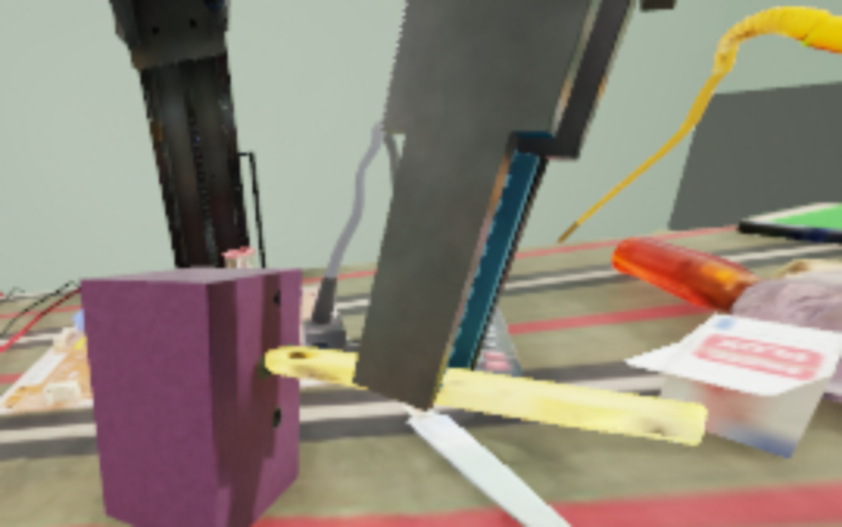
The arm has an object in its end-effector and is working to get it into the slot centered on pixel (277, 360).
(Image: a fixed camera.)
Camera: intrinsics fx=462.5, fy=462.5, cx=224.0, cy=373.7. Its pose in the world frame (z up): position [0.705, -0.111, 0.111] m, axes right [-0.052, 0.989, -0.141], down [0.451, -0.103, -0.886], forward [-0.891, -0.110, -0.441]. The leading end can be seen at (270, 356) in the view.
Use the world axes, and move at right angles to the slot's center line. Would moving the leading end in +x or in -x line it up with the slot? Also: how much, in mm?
-x, 5.6 mm
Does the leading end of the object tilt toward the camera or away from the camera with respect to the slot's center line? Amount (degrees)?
away, 7°
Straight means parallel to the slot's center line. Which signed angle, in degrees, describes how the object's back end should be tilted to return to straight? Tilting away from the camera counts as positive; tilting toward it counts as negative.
+7°
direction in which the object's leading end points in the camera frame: [-0.77, -0.16, 0.62]
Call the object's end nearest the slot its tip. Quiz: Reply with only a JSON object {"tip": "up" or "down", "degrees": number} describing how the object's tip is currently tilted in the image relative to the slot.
{"tip": "up", "degrees": 2}
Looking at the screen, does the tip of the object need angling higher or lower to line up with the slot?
Lower
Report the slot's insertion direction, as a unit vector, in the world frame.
[-0.48, -0.88, 0.00]
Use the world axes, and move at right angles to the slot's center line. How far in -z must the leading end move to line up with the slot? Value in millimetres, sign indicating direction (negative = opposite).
4.5
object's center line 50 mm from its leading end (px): (457, 386)
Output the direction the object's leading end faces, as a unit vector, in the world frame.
[-0.59, -0.81, -0.03]
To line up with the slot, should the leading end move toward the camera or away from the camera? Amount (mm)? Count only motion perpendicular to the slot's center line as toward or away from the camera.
away, 7.7 mm
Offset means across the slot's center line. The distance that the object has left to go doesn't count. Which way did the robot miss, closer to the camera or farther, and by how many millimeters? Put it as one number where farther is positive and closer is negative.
-7.7 mm
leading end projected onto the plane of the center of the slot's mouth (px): (266, 355)
